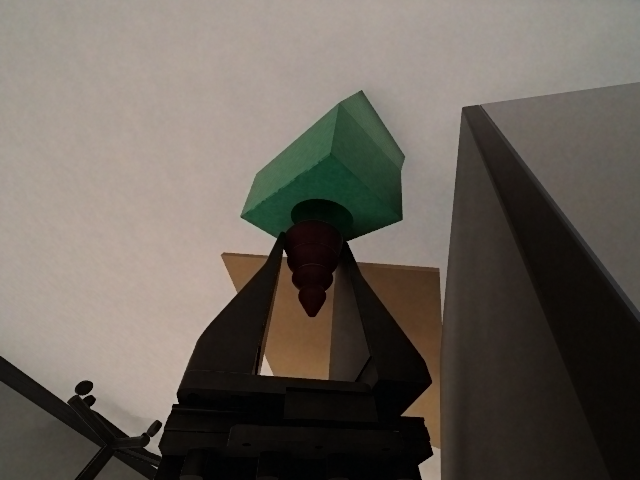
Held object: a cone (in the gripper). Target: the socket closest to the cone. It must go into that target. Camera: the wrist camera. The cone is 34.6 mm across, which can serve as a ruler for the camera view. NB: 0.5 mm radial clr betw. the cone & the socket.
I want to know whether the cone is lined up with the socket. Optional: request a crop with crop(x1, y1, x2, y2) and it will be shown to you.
crop(230, 190, 420, 380)
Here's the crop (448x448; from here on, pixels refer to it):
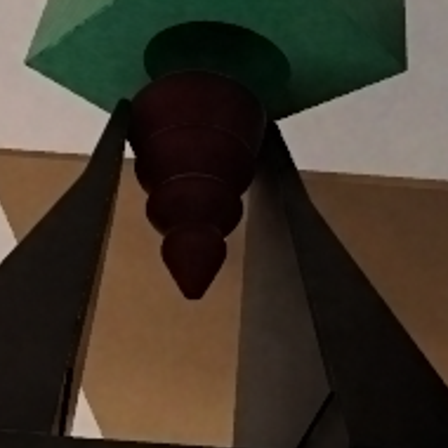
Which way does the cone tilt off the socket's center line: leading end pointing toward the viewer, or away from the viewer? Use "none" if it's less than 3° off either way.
Away
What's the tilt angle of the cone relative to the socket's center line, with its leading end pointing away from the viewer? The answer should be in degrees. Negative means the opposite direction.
13.0
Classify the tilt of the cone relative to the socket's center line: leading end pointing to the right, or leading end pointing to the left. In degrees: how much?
Left, 6.9°
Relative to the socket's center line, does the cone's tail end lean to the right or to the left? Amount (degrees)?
Right, 6.9°
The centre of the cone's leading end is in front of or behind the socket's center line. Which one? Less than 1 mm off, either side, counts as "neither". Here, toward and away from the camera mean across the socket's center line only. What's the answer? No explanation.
Behind
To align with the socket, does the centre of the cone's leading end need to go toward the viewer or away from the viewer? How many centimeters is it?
Toward, 1.1 cm
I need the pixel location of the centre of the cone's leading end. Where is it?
(195, 108)
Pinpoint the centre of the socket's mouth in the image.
(216, 70)
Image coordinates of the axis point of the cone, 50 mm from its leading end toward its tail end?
(193, 289)
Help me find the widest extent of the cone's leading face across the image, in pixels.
117 px
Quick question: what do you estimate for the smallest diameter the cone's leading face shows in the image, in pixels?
83 px
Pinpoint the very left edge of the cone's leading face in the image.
(137, 103)
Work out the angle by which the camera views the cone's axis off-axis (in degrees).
44.9°
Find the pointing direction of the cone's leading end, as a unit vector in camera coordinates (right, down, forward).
[-0.01, -0.72, 0.70]
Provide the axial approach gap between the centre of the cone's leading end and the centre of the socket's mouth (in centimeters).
0.4 cm
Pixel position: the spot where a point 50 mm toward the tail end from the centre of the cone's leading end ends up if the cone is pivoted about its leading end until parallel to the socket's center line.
(159, 307)
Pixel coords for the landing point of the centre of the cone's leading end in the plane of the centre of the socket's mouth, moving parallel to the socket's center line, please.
(198, 94)
